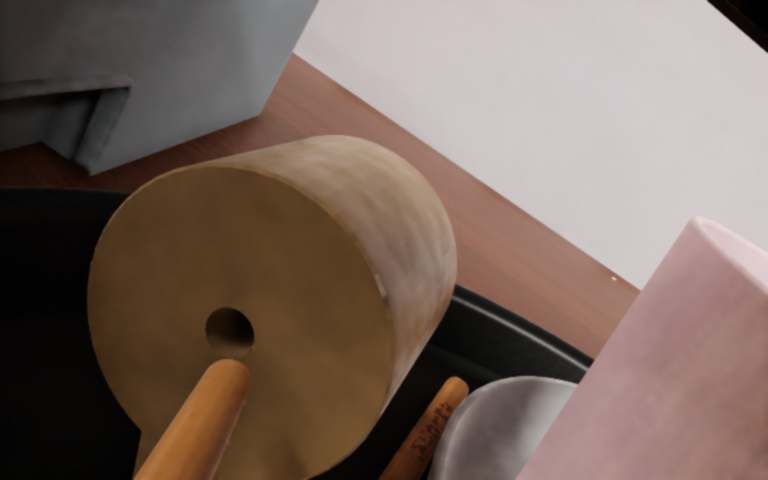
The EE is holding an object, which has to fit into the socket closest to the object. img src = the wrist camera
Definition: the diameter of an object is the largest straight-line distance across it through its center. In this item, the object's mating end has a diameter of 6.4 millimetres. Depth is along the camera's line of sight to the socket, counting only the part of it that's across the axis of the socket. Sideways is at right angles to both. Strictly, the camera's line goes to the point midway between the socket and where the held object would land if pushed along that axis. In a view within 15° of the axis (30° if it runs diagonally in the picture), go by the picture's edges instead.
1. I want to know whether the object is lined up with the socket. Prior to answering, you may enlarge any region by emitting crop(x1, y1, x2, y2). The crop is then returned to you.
crop(60, 80, 460, 480)
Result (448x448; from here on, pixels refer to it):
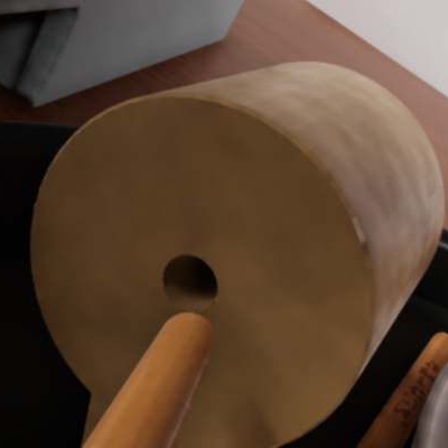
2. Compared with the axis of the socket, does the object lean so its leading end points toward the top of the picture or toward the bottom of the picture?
up
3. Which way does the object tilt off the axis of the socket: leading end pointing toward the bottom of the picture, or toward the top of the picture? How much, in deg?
up, 10°
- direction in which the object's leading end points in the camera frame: [0.01, -0.22, 0.97]
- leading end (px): [190, 332]
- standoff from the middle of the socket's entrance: 11.1 mm
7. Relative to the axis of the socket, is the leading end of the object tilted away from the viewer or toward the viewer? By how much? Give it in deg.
away, 12°
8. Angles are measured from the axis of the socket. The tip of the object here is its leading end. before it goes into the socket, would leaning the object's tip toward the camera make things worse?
no
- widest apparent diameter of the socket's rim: 61 px
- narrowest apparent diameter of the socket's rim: 51 px
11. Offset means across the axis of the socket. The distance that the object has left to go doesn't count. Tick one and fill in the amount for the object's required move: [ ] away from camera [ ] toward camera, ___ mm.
Away from camera, 4.0 mm
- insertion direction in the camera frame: [0.28, -0.22, 0.93]
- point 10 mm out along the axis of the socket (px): [145, 314]
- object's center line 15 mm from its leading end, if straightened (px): [109, 400]
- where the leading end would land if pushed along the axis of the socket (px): [234, 295]
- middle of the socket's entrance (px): [189, 283]
